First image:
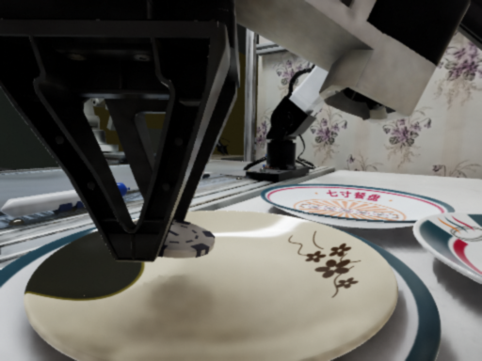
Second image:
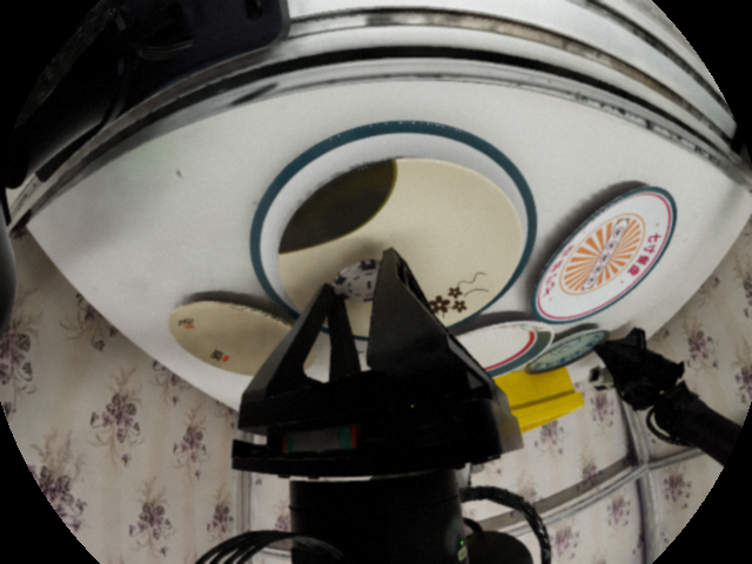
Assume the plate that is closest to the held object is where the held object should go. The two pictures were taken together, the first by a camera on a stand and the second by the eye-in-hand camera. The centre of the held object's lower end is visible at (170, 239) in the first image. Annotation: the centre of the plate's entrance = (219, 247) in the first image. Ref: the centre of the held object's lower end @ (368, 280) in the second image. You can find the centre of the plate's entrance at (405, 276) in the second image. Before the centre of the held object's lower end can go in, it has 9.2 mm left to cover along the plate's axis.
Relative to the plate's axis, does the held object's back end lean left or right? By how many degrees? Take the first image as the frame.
right, 11 deg
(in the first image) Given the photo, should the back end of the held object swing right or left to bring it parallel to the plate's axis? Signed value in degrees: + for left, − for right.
11
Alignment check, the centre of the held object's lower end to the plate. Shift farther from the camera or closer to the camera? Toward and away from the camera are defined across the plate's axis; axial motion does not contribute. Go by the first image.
farther
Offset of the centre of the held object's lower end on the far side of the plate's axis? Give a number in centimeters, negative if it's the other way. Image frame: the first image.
-1.1
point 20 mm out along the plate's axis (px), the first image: (219, 208)
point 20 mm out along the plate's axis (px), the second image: (410, 302)
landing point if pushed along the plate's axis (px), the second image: (367, 268)
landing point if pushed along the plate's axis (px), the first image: (170, 258)
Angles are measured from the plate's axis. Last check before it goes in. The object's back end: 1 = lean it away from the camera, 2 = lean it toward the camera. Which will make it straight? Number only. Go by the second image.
2
